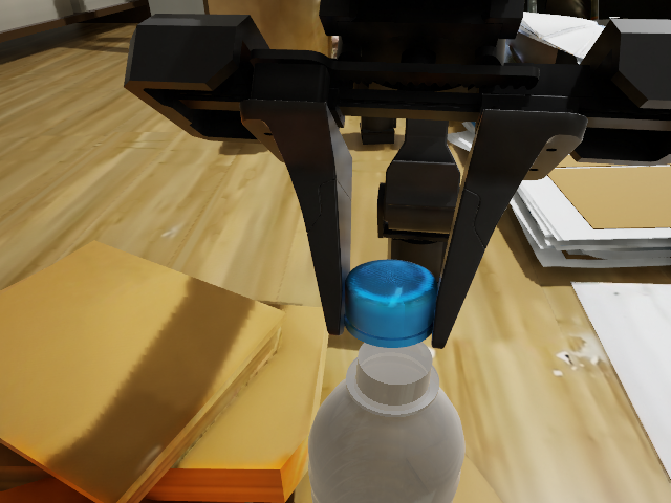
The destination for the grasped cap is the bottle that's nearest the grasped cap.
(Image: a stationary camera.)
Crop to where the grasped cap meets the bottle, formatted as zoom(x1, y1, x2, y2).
zoom(310, 230, 470, 390)
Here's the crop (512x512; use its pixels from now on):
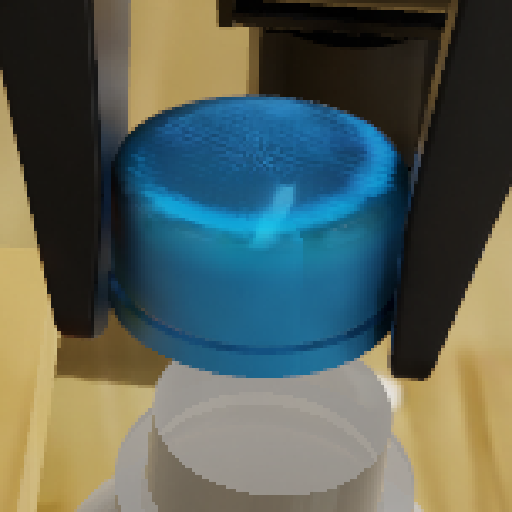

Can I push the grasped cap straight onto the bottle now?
Not yet. Swing the grasped cap's tail end 5° toward the viewer, pivoting on its leading end. Move the grasped cap 2.6 mm to the right and 5.5 mm toward the viewer. Then slide it straight on.
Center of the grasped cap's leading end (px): [253, 286]
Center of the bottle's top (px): [271, 406]
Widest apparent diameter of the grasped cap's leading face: 296 px
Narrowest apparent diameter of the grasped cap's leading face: 169 px
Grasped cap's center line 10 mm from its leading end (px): [256, 208]
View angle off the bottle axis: 46°
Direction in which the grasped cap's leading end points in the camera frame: [0.02, 0.89, 0.46]
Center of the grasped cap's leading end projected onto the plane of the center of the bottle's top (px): [249, 370]
